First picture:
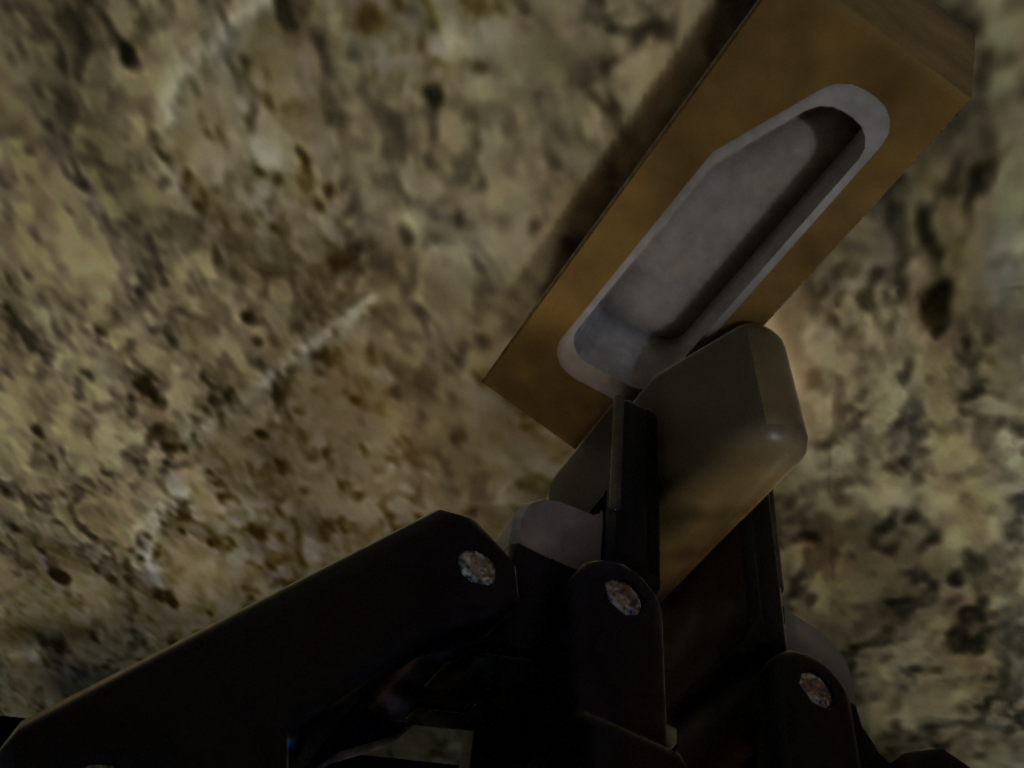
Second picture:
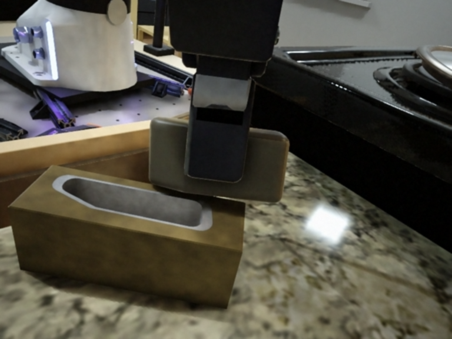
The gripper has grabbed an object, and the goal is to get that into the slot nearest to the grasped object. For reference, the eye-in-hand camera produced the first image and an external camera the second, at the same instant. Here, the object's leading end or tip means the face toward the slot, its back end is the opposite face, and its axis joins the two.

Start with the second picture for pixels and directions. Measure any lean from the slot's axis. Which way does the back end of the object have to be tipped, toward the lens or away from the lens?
Toward the lens
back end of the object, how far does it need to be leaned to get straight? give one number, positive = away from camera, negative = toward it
-15°
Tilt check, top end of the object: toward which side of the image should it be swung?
Right
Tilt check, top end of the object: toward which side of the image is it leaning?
Left
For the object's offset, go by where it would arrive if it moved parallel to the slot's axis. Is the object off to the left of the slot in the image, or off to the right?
It's off to the right.
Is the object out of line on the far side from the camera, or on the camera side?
On the far side from the camera, 7 mm.
